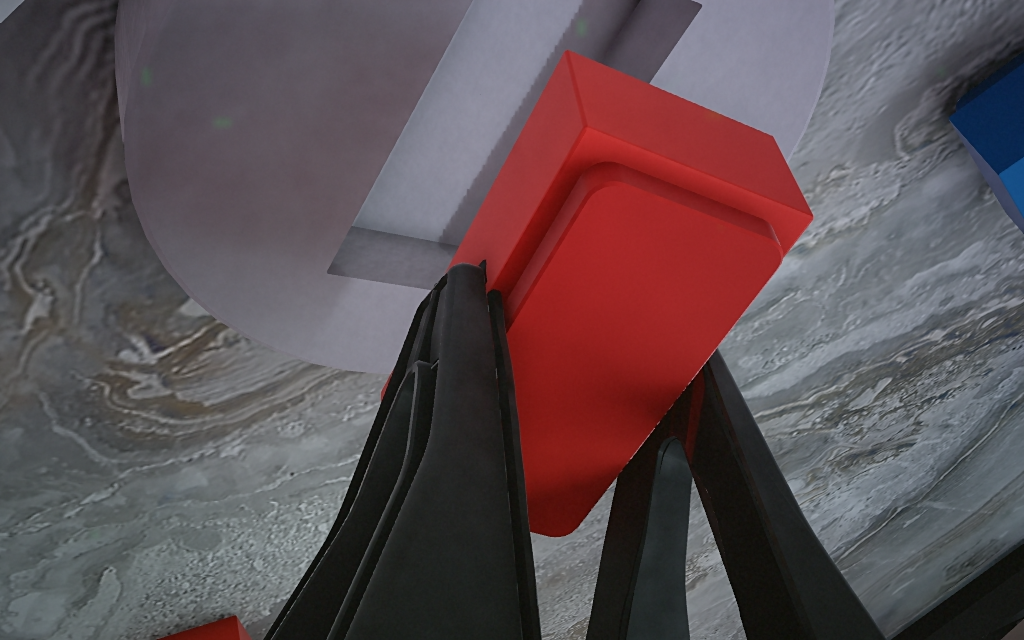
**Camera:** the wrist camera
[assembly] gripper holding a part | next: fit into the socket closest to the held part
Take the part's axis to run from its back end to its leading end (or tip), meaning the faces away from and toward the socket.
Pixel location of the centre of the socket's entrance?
(504, 146)
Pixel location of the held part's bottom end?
(561, 274)
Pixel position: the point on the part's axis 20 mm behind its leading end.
(577, 366)
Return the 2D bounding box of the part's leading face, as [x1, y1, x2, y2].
[380, 47, 774, 442]
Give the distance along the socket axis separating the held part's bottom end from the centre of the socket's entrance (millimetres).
31.4 mm
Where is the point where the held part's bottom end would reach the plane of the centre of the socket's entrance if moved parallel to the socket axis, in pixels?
(500, 140)
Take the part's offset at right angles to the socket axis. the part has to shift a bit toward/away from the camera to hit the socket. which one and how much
away, 1.7 mm
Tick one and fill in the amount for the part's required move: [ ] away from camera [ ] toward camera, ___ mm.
Away from camera, 1.7 mm
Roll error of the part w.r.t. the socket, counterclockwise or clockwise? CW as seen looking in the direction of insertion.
Counterclockwise
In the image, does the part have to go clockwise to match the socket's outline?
Yes.
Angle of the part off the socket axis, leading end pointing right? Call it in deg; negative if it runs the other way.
9
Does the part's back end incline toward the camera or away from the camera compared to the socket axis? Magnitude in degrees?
Toward, 14°
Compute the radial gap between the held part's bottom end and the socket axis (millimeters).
1.7 mm
